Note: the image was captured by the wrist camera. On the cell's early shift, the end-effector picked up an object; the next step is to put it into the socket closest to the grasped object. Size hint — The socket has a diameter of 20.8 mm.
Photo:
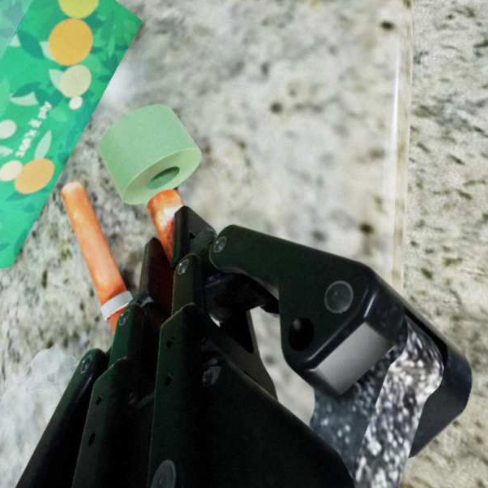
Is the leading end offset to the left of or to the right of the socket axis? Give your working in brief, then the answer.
Leading end at [163, 201], socket at [163, 178]
Gap along the axis ≈ 11.8 mm
Pushed straight in, it lands at [152, 182]
Its miss has a component of 11.7 px to the left
Scale that way ≈ 1.83 px/mm
Offset = 11.7 / 1.83 = 6.4 mm
Answer: Left

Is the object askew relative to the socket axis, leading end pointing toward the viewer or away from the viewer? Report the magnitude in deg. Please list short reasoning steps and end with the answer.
If it were straight, the object would be seen about 73° from end-on
It's seen about 60° from end-on
Its back end leans 73 - 60 = 13° toward the viewer, so its leading end points away from the viewer
Answer: 13 deg away

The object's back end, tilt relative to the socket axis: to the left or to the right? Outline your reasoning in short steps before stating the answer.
Leading end at [163, 201]
10 mm back along its center line: [170, 217]
If it were straight, that would be at [172, 218]
The difference has a component of 1.1 px to the left
At about 2.0 px/mm, that's 1.1 / 2.0 = 0.6 mm
Its back end leans asin(0.6 / 10) = 3° that way, so its leading end points to the right
Answer: Left

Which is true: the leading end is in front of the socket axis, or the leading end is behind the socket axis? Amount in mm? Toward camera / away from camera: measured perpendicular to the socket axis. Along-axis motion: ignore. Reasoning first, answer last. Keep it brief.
Leading end at [163, 201], socket at [163, 178]
Gap along the axis ≈ 11.8 mm
Pushed straight in, it lands at [152, 182]
Its miss has a component of 2.2 px toward the viewer
Scale that way ≈ 0.64 px/mm
Offset = 2.2 / 0.64 = 3.4 mm
Answer: 3.4 mm in front

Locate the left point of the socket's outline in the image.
[147, 188]

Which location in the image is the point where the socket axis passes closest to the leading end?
[174, 196]
